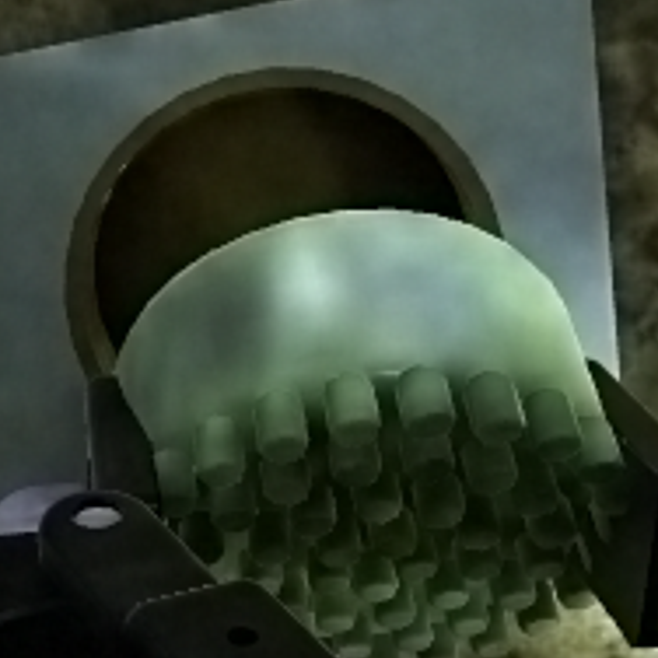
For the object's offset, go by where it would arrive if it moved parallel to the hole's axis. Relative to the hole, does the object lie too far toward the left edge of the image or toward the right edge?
It lies too far toward the right edge.

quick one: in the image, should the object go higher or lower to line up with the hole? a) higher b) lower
a

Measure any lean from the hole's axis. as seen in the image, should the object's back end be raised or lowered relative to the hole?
it should be raised.

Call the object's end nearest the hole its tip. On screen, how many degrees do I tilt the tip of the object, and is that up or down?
34°, down

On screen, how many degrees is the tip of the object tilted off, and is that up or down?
34°, up

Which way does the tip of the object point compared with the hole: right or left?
Left

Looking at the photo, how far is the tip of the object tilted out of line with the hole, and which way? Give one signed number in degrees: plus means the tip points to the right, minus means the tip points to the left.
-8°
